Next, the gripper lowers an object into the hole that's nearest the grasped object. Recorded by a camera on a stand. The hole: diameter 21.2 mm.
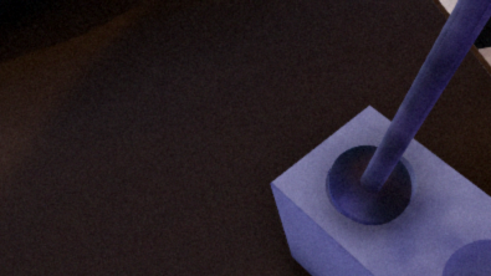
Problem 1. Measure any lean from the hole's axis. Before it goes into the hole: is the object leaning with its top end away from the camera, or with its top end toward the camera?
toward

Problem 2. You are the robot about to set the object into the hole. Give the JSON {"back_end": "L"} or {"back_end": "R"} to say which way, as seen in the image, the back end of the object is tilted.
{"back_end": "R"}

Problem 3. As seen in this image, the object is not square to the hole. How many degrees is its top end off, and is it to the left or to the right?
15.2 degrees, to the right

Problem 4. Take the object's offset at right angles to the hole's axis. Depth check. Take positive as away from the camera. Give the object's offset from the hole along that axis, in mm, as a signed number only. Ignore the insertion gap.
-3.8

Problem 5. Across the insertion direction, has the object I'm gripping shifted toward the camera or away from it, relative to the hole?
It has shifted toward the camera.
